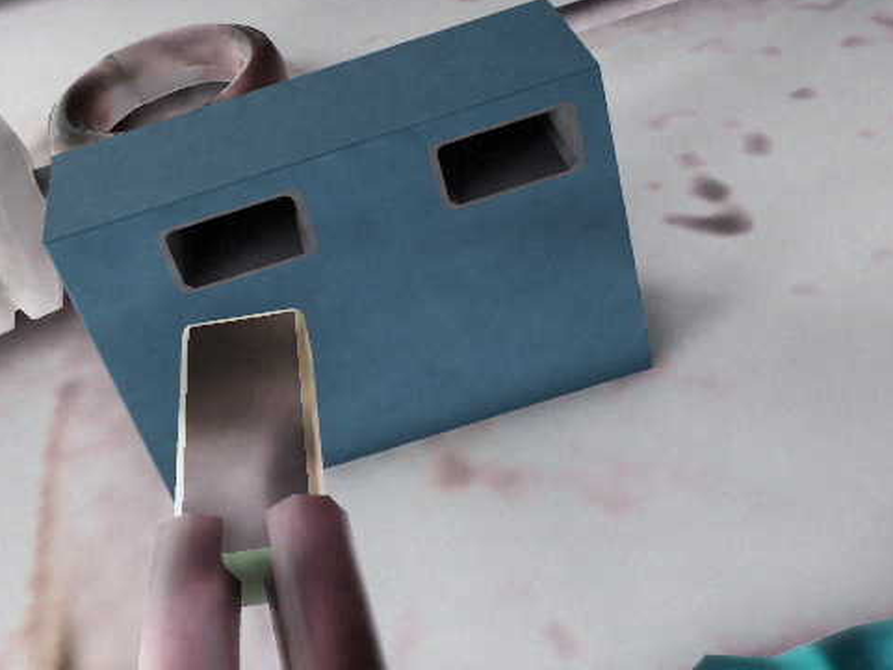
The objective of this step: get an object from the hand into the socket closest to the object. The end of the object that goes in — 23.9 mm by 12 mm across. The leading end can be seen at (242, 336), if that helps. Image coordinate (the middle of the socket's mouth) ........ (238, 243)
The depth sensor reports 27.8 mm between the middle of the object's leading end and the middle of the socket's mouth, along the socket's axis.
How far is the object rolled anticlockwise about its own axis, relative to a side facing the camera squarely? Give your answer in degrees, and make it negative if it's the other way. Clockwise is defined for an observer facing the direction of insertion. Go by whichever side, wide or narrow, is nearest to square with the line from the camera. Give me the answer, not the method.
5

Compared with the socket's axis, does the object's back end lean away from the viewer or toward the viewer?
away

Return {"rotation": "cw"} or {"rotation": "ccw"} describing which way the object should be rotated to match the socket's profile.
{"rotation": "ccw"}

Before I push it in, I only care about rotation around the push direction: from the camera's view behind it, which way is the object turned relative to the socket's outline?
Clockwise

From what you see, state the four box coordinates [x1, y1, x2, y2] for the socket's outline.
[162, 193, 312, 291]

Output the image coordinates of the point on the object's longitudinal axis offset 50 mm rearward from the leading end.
(274, 565)

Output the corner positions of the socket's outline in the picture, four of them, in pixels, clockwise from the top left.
(162, 234), (291, 193), (312, 251), (187, 291)

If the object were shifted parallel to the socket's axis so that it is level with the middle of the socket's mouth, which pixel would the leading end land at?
(230, 248)

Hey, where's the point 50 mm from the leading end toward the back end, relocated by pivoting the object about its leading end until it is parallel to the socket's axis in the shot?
(272, 556)
